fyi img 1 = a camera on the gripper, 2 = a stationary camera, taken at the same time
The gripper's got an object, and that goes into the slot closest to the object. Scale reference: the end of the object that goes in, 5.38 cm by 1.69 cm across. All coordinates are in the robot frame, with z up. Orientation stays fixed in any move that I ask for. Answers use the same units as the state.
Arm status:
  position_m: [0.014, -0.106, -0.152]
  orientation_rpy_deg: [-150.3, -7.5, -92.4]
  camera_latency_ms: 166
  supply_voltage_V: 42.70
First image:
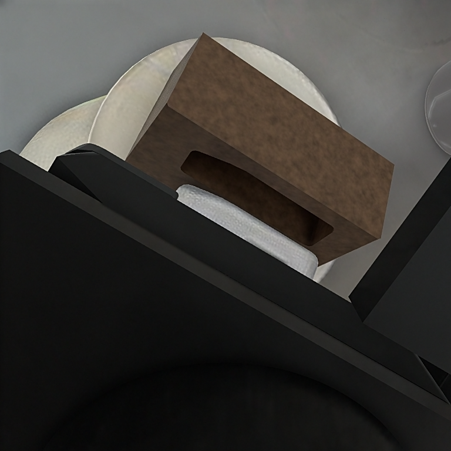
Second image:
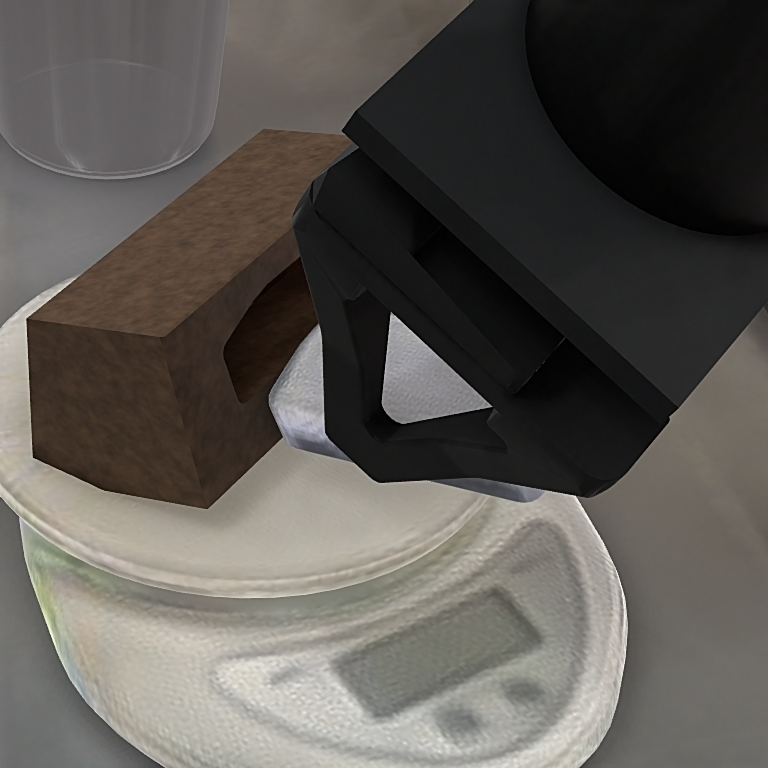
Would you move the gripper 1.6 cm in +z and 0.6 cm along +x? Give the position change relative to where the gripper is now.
[0.006, 0.000, 0.016]
